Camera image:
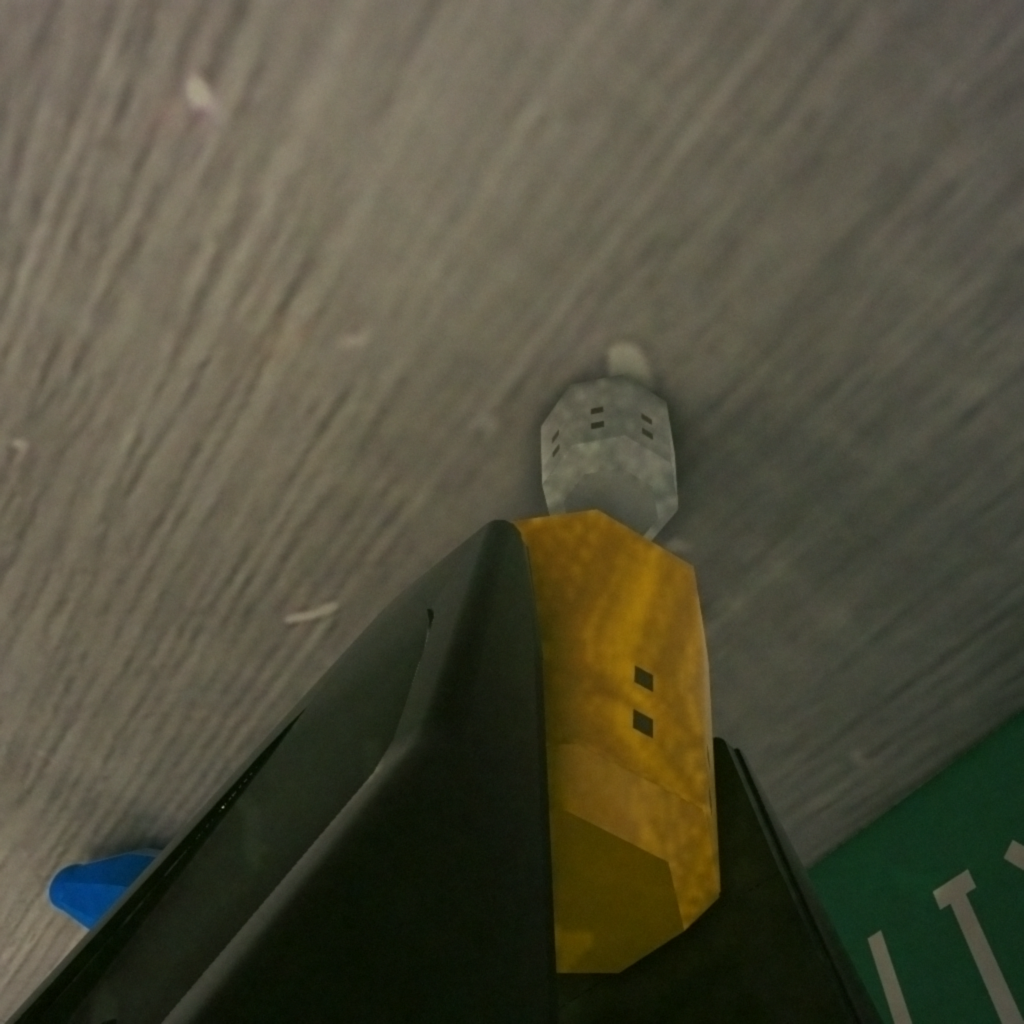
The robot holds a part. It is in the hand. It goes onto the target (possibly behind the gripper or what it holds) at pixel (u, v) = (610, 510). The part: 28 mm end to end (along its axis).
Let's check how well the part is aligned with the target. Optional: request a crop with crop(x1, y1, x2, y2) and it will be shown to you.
crop(360, 340, 890, 870)
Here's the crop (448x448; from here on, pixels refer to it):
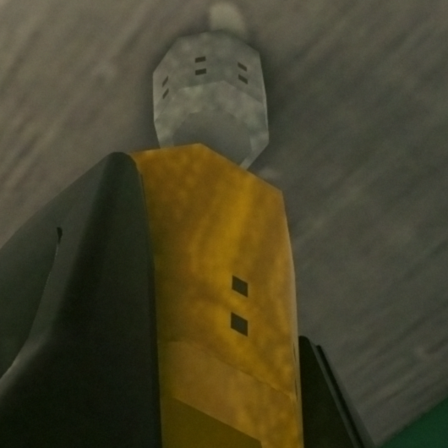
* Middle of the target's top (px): [212, 143]
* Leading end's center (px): [176, 239]
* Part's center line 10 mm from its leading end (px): [169, 303]
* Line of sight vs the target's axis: 30 degrees
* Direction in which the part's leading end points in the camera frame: [0.13, -0.54, 0.83]
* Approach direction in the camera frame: [0.09, -0.50, 0.86]
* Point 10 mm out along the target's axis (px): [213, 183]
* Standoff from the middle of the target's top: 20.0 mm
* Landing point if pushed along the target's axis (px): [180, 150]

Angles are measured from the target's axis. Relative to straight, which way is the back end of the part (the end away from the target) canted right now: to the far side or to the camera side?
Far side

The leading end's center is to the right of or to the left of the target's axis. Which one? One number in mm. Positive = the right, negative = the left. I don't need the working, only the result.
-4.5

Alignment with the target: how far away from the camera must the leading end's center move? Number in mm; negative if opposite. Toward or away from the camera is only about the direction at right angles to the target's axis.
-1.1

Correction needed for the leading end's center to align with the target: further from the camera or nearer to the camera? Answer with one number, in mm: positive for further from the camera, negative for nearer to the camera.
-1.1

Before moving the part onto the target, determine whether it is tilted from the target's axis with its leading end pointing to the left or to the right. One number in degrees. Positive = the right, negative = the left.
3

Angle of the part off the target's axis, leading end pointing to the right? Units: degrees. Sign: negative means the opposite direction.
3
